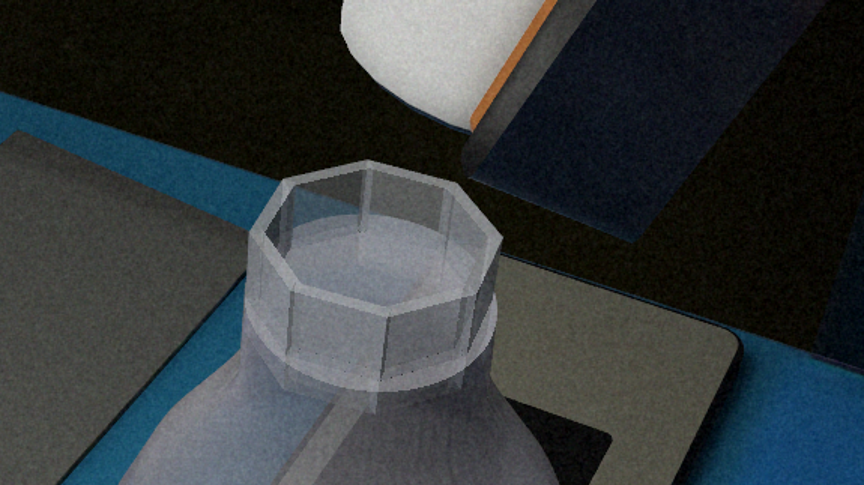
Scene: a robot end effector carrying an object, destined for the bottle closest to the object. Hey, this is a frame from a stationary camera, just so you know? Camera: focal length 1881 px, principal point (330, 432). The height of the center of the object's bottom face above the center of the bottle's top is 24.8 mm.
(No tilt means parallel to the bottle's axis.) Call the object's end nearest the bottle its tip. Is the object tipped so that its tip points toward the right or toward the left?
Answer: Its tip points toward the left.

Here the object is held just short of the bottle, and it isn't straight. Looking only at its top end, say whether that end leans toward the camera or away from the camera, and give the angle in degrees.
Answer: Away from the camera, 5°

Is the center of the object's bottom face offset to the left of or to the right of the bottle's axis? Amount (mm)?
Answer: right, 10.1 mm

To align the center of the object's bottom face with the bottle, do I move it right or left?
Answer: left

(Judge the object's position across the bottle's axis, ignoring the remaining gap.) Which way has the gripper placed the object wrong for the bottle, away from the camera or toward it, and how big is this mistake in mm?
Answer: Toward the camera, 7.2 mm.

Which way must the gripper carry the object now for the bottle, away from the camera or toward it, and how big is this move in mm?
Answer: Away from the camera, 7.2 mm.
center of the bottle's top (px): (377, 233)
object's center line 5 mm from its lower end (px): (525, 12)
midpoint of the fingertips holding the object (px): (502, 66)
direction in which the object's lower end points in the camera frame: [-0.20, 0.76, 0.62]
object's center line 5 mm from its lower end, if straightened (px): (517, 14)
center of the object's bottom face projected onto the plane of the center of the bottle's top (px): (477, 291)
